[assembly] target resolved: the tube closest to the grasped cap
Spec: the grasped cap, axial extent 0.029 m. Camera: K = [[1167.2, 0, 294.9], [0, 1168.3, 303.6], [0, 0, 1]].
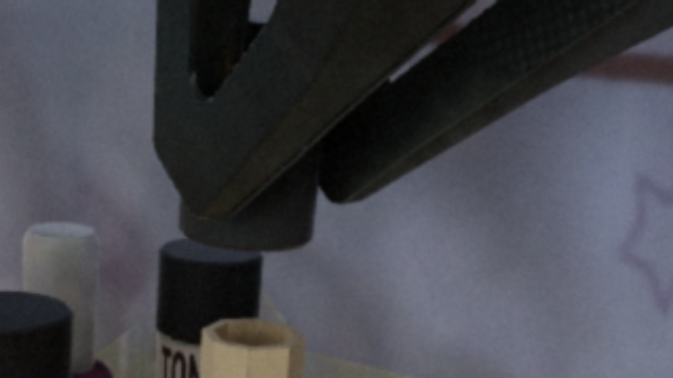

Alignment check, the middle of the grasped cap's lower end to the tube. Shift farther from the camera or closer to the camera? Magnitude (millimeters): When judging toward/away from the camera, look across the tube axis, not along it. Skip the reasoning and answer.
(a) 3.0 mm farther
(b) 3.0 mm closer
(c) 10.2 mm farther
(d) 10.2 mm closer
b

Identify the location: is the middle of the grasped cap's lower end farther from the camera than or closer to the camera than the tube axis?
farther

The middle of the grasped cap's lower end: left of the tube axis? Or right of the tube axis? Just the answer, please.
left

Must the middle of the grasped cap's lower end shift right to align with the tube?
yes
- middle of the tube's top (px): [253, 333]
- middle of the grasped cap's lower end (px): [245, 235]
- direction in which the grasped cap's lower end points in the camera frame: [-0.09, 0.95, 0.29]
